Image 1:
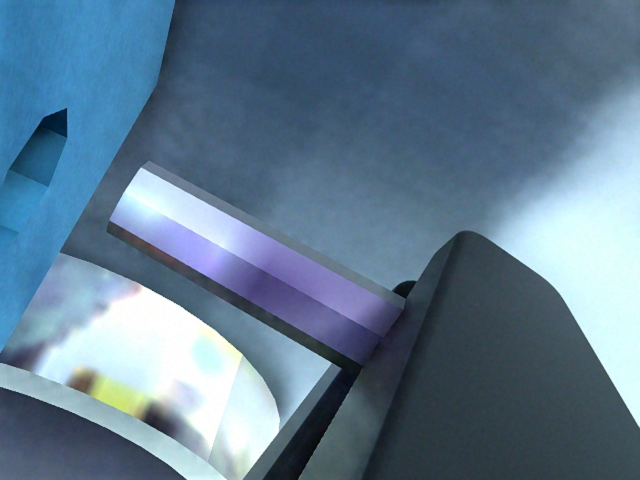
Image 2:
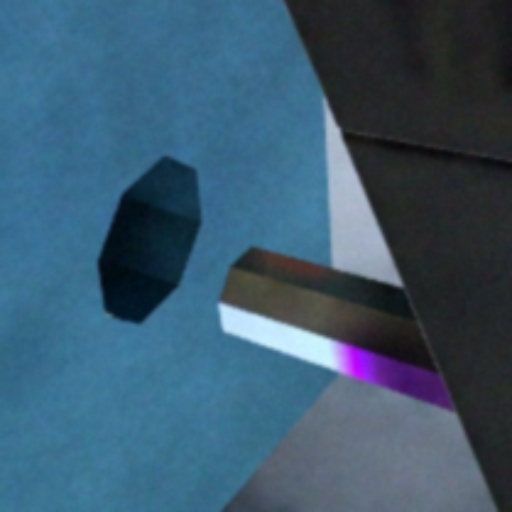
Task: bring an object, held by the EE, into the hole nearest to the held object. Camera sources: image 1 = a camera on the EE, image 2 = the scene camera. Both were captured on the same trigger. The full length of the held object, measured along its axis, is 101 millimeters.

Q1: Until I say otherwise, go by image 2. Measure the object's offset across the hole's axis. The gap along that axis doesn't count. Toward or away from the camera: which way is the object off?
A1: Away from the camera
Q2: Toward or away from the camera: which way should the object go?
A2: Toward the camera
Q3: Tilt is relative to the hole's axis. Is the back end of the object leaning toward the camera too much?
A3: Yes
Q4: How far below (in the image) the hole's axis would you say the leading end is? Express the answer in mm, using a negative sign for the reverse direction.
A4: 1.0
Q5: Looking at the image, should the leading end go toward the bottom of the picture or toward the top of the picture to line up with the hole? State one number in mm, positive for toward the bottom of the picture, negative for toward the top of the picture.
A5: -1.0
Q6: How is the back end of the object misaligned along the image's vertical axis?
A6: Tilted up
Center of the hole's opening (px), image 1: [30, 179]
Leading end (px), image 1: [127, 195]
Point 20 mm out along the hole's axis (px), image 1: [288, 294]
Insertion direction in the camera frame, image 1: [-0.89, -0.42, -0.20]
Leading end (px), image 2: [246, 291]
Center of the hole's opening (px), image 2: [151, 241]
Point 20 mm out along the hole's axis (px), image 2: [444, 342]
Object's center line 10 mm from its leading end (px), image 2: [388, 335]
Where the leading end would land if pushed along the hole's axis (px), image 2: [157, 260]
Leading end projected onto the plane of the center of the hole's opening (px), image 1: [43, 157]
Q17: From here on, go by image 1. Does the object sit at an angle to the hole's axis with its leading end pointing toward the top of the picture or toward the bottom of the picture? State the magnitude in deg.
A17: Up, 5 degrees
